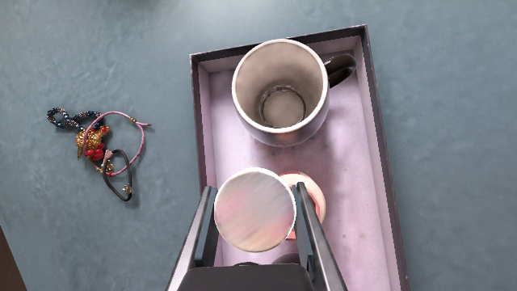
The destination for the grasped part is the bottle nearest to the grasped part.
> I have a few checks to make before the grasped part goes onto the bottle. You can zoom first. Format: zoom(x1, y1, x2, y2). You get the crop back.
zoom(170, 70, 390, 290)
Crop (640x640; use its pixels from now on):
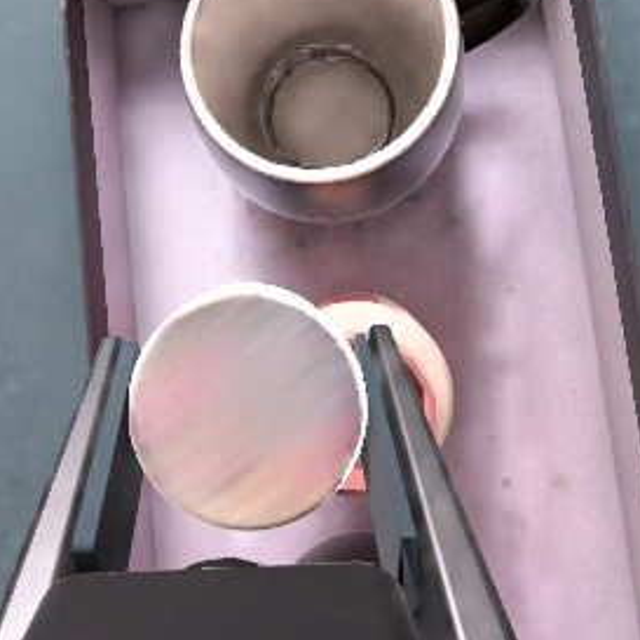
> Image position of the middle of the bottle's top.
(357, 416)
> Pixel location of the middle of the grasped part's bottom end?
(249, 387)
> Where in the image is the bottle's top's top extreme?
(356, 336)
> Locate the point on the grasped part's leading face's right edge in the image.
(352, 386)
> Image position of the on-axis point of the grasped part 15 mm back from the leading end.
(247, 404)
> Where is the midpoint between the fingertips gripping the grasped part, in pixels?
(248, 377)
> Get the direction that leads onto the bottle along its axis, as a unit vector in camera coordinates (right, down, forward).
[0.16, 0.07, 0.98]
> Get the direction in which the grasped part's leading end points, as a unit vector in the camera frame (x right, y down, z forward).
[0.00, 0.05, 1.00]
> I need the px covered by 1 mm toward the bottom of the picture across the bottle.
4.6
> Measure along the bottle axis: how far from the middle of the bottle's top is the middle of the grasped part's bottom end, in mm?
Hard to tell from nearly end-on: about 7 to 24 mm. A side view would settle it.
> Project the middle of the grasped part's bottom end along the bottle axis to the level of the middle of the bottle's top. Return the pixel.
(264, 371)
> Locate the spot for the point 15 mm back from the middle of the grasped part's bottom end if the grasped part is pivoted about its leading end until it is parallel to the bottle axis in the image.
(234, 402)
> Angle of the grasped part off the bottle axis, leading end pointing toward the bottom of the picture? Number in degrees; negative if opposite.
-1
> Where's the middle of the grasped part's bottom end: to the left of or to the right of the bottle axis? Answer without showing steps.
Left
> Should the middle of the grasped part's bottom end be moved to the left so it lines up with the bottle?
No
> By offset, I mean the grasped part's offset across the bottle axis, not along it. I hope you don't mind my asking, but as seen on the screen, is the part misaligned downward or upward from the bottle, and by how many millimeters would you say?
Upward, 9.4 mm
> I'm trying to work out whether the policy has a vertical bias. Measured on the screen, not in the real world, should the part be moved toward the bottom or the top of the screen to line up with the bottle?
Bottom
